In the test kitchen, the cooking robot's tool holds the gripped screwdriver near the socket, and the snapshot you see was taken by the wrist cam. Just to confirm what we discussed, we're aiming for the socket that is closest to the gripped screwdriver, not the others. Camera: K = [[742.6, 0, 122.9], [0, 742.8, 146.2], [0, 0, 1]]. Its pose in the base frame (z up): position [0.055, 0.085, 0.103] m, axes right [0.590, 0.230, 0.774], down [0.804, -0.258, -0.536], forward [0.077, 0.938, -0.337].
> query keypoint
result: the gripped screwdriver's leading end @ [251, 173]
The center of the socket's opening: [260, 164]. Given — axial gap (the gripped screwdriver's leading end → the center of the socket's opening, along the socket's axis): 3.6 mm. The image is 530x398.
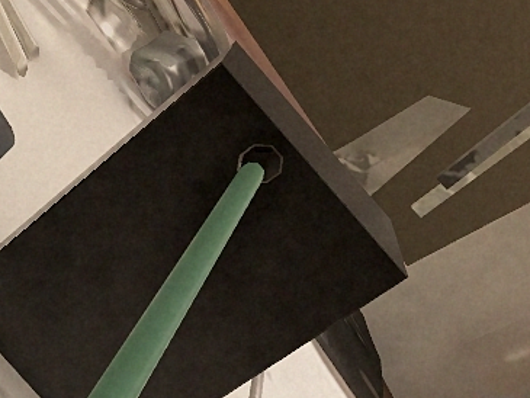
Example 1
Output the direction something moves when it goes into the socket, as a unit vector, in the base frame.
[0.00, 1.00, 0.00]

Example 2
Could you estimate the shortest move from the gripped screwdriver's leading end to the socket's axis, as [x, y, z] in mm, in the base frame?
[0.1, 0.0, 1.7]

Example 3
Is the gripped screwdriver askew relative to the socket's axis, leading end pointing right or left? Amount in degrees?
right, 8 deg

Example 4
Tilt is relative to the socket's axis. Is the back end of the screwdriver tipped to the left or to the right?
left

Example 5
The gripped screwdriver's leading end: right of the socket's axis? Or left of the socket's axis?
left

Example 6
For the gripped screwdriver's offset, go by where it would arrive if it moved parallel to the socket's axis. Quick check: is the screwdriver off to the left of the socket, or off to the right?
It's off to the left.

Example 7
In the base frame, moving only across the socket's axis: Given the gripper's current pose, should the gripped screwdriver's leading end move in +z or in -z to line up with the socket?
+z

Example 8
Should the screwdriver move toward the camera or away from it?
toward

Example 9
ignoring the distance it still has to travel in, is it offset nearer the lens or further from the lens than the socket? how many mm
further from the lens, 1.2 mm

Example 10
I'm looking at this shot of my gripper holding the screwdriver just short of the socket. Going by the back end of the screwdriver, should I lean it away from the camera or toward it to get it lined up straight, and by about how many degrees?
Toward the camera, 9°

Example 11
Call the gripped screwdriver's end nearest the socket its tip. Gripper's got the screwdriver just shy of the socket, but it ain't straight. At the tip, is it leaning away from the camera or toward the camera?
Toward

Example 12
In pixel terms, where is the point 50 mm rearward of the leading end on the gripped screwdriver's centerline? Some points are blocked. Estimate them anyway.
[168, 310]

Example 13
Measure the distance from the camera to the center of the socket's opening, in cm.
15.5 cm

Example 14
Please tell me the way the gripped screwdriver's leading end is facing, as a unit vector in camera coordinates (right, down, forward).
[0.39, -0.36, 0.85]

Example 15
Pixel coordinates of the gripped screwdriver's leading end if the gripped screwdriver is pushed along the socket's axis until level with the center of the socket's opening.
[252, 168]

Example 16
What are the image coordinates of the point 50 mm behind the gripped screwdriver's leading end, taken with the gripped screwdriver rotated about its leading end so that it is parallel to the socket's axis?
[227, 279]

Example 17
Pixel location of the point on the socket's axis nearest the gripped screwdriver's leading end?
[259, 169]

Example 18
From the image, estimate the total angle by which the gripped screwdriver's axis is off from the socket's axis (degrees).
12 deg
